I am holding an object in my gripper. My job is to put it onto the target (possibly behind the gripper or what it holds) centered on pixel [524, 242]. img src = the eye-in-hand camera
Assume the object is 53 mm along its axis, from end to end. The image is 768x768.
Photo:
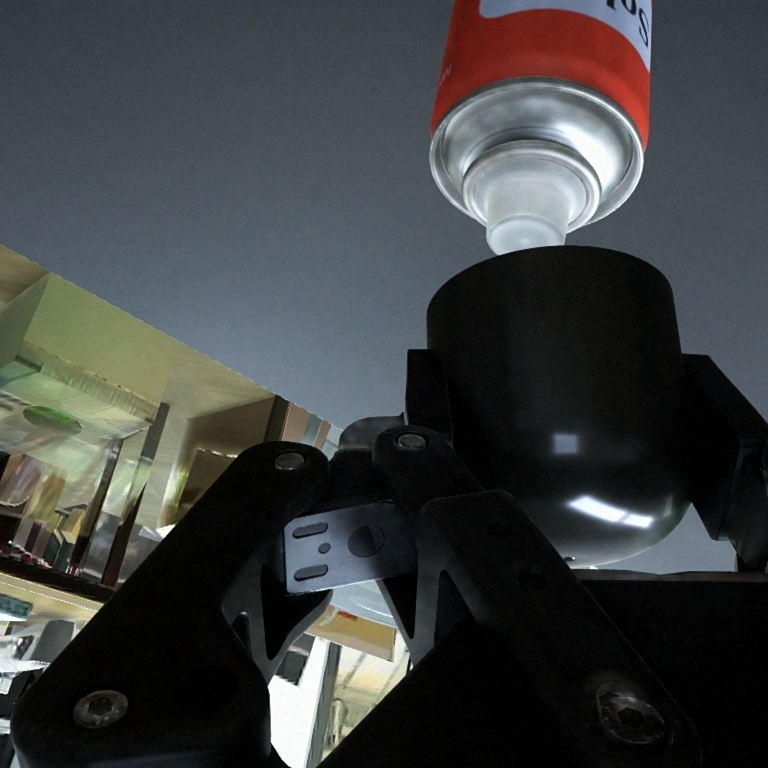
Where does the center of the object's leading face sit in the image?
(546, 314)
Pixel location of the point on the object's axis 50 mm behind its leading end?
(564, 542)
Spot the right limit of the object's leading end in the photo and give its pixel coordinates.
(670, 309)
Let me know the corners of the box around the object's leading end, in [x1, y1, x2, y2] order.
[426, 244, 673, 368]
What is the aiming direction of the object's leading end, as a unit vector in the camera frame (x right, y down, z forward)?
[0.02, -0.90, 0.43]
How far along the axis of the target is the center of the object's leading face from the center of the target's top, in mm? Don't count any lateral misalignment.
18.1 mm
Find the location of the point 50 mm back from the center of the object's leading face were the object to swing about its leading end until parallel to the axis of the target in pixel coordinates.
(526, 537)
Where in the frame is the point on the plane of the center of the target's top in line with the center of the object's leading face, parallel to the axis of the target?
(552, 247)
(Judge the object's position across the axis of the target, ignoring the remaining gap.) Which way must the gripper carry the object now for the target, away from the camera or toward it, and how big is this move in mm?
Toward the camera, 1.0 mm.
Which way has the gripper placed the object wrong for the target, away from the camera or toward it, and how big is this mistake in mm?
Away from the camera, 1.0 mm.
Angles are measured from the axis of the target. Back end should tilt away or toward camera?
toward
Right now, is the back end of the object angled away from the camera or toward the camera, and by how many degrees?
Away from the camera, 2 degrees
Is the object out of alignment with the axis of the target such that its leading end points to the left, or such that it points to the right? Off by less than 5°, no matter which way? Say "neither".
left
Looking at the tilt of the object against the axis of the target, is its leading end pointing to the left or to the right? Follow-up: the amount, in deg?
left, 8°
